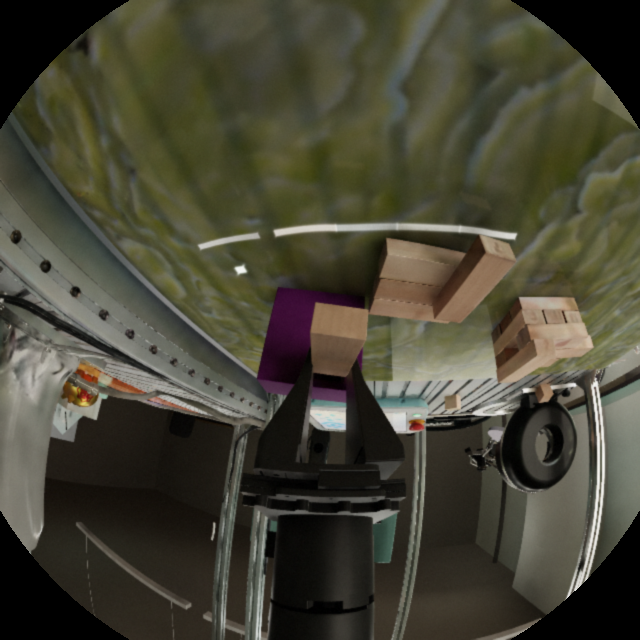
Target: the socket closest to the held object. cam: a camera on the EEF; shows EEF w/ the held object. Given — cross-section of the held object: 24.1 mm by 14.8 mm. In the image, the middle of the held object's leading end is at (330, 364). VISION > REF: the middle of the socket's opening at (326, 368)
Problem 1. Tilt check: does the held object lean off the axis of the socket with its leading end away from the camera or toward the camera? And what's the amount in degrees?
Away, 4 degrees

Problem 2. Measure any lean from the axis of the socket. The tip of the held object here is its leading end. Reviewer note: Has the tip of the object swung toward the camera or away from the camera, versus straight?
The tip has swung 4° away from the camera.

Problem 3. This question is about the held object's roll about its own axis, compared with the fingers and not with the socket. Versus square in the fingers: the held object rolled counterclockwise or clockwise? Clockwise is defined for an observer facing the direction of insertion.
Clockwise

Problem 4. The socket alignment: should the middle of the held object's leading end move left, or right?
Left

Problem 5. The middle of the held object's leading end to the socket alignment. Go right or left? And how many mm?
Left, 2.1 mm
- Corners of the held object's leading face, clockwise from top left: (315, 352), (348, 357), (346, 377), (311, 372)
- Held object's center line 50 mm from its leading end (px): (335, 340)
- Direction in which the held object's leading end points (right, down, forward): [-0.02, 0.42, 0.91]
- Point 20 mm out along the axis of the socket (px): (328, 359)
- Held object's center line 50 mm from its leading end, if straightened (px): (336, 334)
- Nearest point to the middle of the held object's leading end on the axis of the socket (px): (327, 365)
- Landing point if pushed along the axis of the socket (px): (329, 368)
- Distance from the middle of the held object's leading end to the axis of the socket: 2.2 mm
